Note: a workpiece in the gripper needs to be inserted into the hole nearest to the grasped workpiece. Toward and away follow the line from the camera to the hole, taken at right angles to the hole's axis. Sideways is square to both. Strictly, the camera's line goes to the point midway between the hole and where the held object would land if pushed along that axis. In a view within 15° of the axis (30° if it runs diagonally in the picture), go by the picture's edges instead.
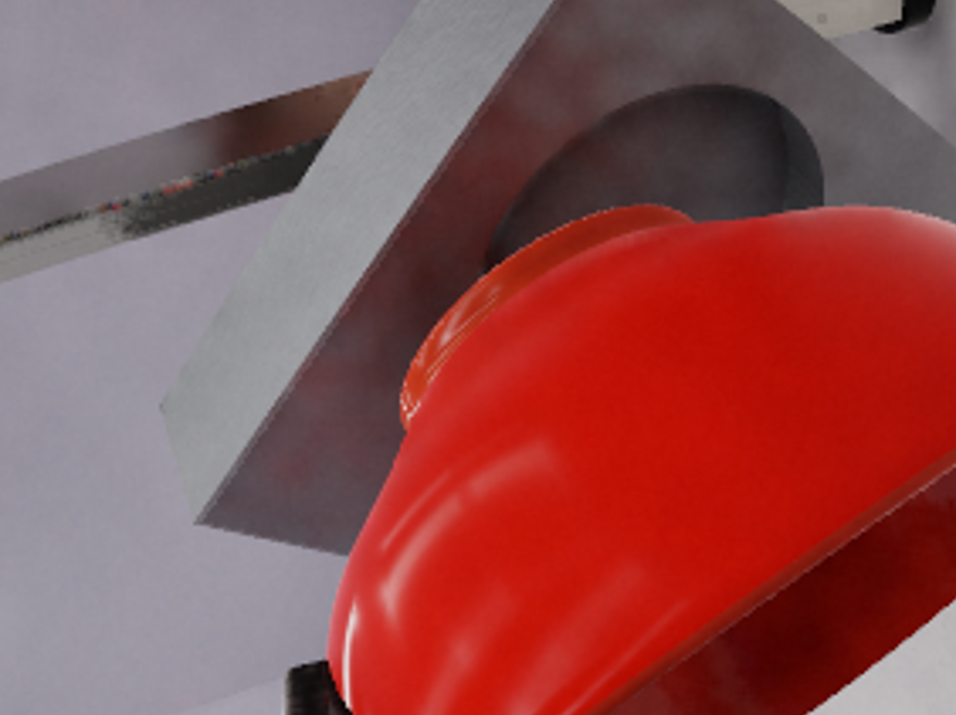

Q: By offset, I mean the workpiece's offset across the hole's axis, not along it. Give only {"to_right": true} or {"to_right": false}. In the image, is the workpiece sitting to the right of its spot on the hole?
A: {"to_right": false}

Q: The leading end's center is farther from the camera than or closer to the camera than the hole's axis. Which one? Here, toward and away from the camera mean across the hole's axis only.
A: closer

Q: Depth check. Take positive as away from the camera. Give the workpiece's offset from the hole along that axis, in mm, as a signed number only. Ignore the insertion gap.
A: -15.2

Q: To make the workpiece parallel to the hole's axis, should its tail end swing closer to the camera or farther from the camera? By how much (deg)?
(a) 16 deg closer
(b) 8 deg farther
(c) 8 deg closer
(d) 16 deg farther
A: a

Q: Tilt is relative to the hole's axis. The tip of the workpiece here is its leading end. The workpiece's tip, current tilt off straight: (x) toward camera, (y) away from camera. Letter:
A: x
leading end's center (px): [554, 332]
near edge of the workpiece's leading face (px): [489, 266]
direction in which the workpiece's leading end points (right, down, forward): [-0.48, -0.70, 0.53]
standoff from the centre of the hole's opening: 11.8 mm
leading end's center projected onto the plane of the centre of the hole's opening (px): [520, 284]
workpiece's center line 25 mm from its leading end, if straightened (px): [637, 451]
